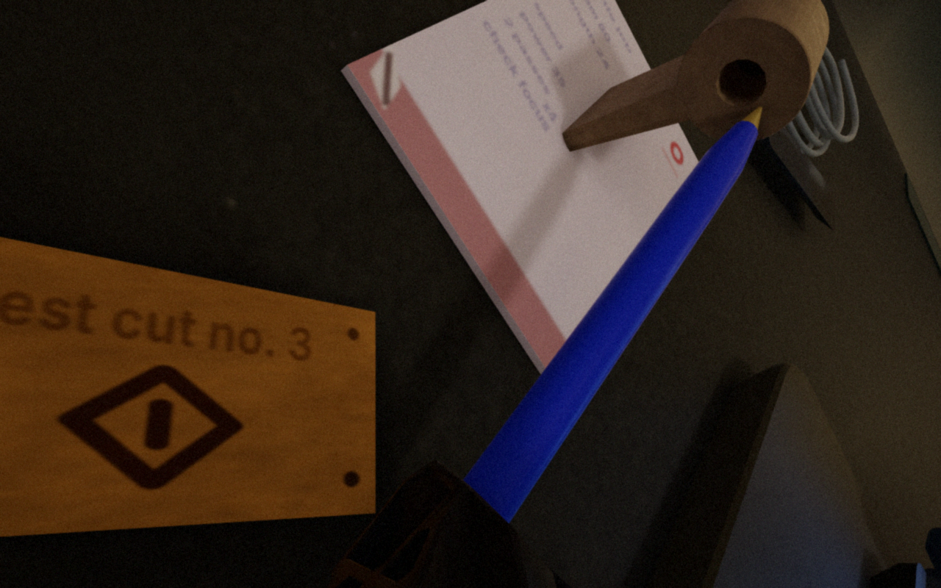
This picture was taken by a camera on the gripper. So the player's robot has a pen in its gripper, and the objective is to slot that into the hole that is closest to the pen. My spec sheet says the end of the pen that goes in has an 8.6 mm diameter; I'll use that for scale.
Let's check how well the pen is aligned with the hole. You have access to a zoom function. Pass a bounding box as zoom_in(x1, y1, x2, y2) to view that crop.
zoom_in(680, 0, 850, 170)
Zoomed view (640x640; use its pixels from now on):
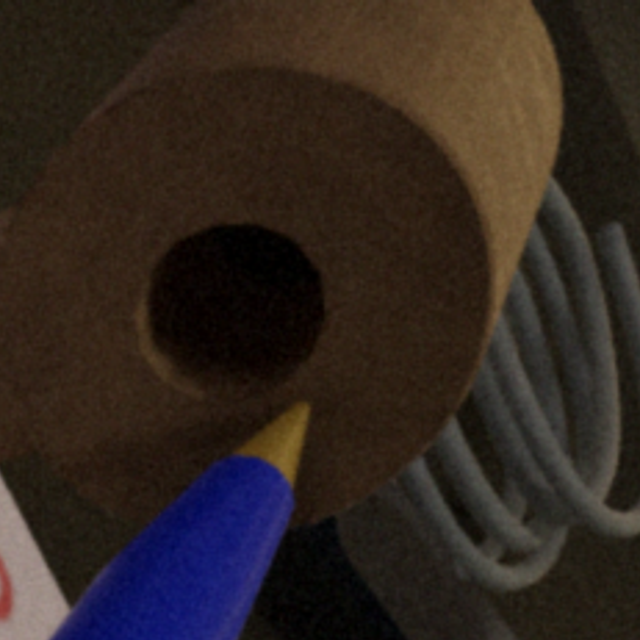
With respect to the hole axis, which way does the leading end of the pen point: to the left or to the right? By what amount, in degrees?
right, 4 degrees
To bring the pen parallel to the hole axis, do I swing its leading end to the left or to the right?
left
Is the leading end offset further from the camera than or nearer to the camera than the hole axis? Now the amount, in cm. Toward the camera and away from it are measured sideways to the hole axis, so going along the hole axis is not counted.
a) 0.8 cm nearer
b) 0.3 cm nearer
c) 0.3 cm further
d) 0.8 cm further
c
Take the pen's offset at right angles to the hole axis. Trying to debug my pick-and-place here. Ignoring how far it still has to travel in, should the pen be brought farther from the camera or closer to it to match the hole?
Closer
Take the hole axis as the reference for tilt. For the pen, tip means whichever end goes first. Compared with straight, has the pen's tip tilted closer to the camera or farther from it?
Closer to the camera.
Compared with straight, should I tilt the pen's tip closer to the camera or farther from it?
Farther from the camera.
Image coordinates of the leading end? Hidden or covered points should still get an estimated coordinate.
(302, 408)
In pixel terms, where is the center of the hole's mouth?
(228, 314)
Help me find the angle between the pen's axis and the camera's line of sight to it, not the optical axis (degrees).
33 degrees
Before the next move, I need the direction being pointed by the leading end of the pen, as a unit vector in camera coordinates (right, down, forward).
[0.58, -0.65, 0.50]
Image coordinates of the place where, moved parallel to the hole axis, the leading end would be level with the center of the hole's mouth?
(303, 406)
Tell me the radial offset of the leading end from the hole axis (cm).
0.7 cm
